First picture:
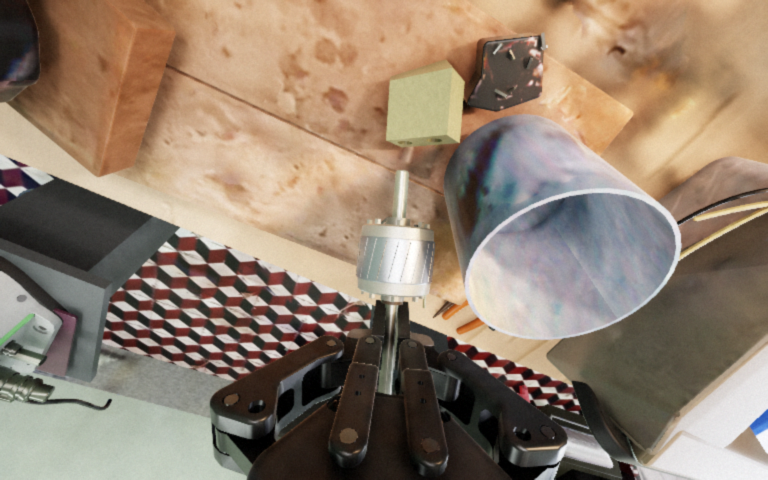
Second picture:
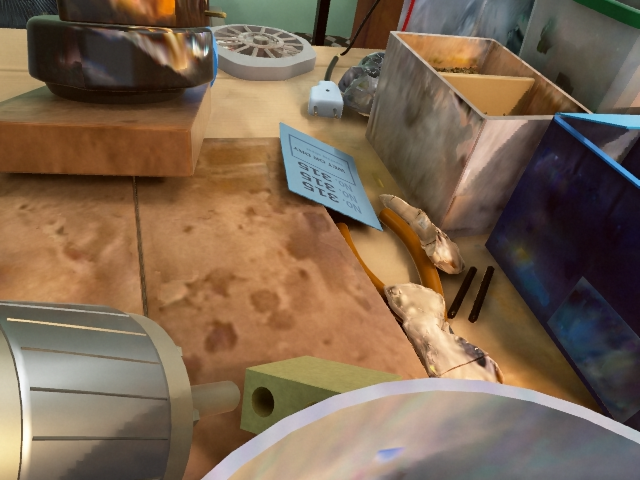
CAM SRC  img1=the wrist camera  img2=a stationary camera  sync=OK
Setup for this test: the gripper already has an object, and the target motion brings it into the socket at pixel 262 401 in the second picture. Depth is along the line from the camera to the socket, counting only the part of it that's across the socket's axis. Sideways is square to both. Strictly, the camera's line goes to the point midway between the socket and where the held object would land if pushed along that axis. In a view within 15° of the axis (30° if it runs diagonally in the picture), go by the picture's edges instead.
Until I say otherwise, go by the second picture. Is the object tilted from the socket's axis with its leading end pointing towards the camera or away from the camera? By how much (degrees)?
Away, 3°
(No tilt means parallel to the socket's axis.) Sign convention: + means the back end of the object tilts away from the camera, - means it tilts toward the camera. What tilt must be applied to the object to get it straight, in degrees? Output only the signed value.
+3
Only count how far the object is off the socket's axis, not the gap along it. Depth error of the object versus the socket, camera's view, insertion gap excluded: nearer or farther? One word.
nearer
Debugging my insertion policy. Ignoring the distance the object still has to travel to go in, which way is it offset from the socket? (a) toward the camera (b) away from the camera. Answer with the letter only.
a
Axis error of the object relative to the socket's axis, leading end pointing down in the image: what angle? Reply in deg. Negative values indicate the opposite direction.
3
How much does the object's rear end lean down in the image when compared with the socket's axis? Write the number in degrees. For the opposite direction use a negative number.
-3
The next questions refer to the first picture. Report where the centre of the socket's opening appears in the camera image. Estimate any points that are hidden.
(404, 142)
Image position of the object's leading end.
(402, 171)
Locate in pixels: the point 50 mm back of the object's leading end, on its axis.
(395, 255)
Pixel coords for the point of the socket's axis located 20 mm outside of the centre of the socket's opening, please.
(402, 175)
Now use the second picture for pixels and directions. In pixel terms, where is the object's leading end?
(230, 395)
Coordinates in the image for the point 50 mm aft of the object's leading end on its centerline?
(39, 431)
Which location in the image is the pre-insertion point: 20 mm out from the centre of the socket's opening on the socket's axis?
(215, 416)
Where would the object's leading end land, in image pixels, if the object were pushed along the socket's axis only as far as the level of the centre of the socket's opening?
(272, 384)
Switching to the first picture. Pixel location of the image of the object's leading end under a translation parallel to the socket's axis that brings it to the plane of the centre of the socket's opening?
(404, 140)
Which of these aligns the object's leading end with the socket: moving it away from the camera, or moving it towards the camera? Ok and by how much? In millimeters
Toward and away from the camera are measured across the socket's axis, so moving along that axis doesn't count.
Away, 7 mm
